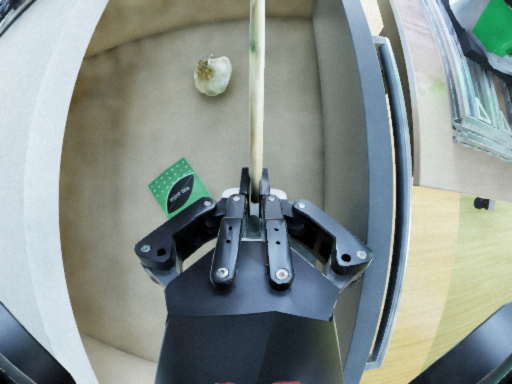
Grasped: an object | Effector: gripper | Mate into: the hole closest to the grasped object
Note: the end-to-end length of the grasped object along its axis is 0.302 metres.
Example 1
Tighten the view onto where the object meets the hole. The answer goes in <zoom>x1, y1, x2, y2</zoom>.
<zoom>130, 100, 320, 290</zoom>
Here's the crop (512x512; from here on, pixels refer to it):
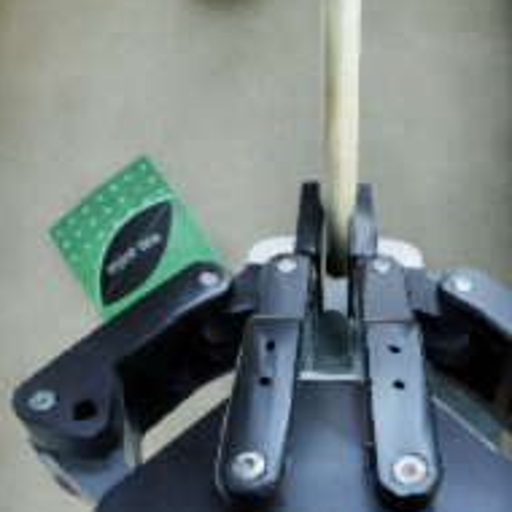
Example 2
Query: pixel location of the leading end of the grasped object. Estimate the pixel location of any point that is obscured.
(337, 269)
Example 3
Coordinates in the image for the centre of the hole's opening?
(332, 332)
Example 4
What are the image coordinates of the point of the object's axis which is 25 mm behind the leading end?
(338, 186)
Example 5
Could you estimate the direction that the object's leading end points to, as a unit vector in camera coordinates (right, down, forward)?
[-0.01, 0.95, 0.32]
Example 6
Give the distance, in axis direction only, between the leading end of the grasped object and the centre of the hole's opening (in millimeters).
19.7 mm
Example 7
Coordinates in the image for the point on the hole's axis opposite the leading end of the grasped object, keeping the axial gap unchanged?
(328, 276)
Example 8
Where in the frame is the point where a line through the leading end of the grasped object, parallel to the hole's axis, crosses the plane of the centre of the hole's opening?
(341, 324)
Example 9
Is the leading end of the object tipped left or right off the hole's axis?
left
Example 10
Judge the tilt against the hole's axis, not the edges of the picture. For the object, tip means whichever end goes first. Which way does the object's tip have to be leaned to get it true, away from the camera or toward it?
Away
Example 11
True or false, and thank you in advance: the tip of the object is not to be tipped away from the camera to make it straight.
False
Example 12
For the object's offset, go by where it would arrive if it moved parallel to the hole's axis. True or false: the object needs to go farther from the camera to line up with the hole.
False
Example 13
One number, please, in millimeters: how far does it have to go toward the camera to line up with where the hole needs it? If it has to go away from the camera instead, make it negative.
+3.7 mm
